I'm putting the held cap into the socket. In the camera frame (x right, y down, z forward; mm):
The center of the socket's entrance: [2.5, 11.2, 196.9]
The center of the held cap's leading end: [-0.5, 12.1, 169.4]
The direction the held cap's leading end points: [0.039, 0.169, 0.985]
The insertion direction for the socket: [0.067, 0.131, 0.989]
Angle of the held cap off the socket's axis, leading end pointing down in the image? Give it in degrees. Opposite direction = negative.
2.2

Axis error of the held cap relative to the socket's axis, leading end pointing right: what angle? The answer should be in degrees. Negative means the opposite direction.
-1.6

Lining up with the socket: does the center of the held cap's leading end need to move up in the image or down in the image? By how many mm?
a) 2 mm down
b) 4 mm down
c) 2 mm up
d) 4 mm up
d

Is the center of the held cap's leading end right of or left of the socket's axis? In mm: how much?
left, 1 mm
